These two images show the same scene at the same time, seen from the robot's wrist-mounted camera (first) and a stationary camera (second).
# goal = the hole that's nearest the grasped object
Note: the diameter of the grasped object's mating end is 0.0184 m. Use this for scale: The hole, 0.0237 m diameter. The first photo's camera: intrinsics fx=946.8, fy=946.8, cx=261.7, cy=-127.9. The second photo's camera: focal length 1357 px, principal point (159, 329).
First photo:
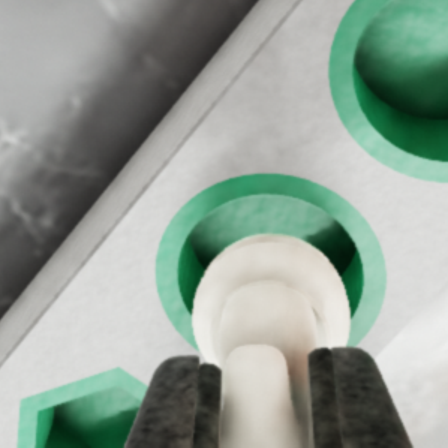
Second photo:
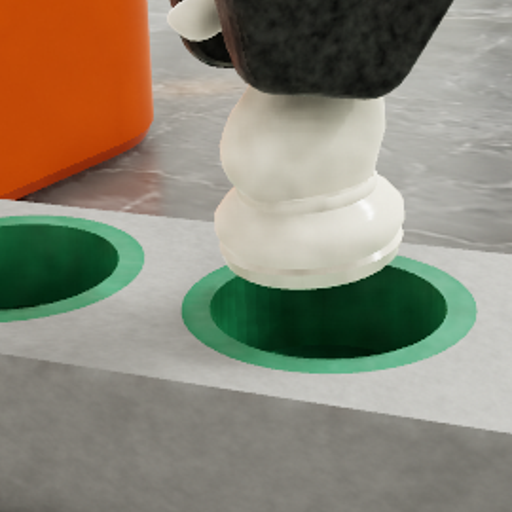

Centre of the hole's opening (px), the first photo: (270, 277)
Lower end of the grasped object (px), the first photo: (272, 296)
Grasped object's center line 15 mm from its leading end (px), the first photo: (267, 383)
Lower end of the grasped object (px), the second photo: (311, 253)
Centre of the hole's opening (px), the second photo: (327, 304)
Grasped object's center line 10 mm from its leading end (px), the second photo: (304, 158)
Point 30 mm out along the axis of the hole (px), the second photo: (329, 6)
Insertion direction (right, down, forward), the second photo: [0.05, 0.90, 0.44]
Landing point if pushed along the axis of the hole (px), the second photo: (311, 305)
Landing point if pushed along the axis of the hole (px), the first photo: (274, 267)
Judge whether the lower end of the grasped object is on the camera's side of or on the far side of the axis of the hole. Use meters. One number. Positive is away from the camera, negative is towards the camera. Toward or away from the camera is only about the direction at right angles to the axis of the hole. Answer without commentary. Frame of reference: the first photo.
-0.0015
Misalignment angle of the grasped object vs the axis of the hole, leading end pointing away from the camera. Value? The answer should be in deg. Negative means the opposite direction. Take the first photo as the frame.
+4
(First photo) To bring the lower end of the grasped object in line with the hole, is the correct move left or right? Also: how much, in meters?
0.0004 m left
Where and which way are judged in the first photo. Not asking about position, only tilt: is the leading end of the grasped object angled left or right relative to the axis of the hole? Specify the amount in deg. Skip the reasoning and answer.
0°
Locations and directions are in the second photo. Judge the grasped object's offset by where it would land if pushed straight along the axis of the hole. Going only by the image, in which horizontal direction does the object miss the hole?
Leftward
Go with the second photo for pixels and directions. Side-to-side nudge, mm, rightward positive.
1.6 mm
